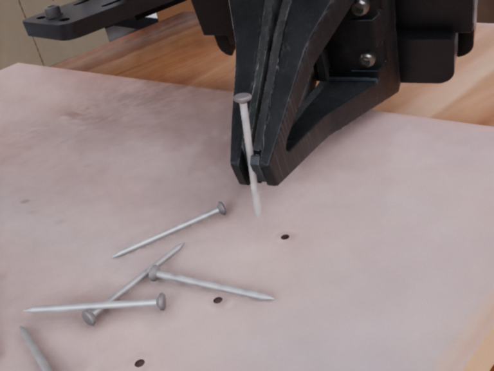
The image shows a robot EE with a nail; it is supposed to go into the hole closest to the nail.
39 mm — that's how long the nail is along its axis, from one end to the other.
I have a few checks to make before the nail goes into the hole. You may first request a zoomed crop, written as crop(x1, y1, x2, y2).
crop(170, 110, 330, 270)
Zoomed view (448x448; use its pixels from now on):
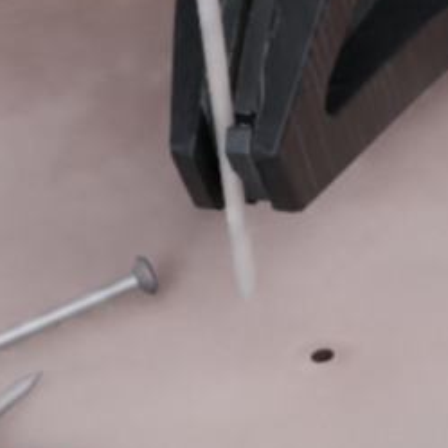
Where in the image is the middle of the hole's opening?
(322, 355)
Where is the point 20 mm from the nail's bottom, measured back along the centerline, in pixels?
(226, 136)
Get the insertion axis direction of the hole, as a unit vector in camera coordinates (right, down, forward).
[0.20, 0.85, 0.48]
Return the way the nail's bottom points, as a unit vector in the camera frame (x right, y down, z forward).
[0.12, 0.86, 0.49]
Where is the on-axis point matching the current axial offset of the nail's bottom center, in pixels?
(310, 300)
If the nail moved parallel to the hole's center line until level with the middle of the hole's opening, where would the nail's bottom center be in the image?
(262, 363)
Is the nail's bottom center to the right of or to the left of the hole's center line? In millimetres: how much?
left, 6.3 mm
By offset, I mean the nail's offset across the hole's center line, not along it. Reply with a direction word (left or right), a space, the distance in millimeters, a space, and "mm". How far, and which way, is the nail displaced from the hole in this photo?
left 6.3 mm
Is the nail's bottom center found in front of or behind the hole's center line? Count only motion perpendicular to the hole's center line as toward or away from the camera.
behind
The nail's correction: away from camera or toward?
Toward the camera.
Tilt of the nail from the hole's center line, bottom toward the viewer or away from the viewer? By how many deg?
0°
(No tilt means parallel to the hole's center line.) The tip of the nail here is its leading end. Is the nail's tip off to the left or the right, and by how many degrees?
The left, 5°
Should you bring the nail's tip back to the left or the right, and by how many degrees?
The right, 5°
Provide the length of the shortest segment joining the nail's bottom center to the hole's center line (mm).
6.4 mm
